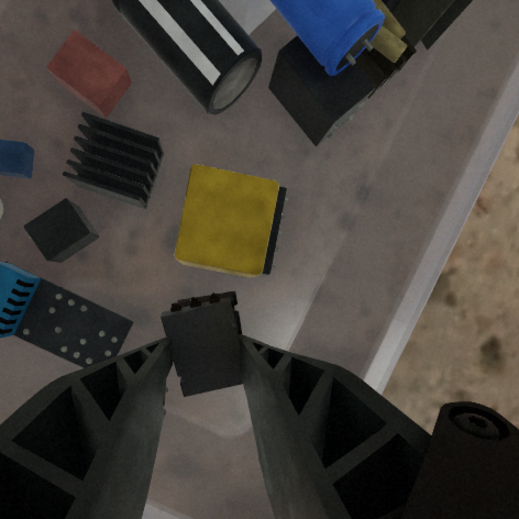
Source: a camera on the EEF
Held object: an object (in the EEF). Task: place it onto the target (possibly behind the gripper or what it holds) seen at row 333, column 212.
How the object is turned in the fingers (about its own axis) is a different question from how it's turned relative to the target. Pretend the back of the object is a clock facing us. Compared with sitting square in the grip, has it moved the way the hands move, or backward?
It has moved backward, 12°.
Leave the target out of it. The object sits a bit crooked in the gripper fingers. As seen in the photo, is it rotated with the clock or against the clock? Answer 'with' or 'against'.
against
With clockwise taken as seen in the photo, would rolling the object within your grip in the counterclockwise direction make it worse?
Yes
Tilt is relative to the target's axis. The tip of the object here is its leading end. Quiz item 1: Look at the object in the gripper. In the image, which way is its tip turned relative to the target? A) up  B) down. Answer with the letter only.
A
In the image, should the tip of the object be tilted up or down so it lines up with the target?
down
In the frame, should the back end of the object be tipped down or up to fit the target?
up
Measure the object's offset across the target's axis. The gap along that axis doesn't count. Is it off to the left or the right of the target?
left
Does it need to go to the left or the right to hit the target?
right
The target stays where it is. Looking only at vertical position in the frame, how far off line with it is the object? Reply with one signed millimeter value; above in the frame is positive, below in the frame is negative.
-1.5 mm
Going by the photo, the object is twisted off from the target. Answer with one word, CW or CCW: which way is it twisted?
CCW
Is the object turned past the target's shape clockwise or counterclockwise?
counterclockwise
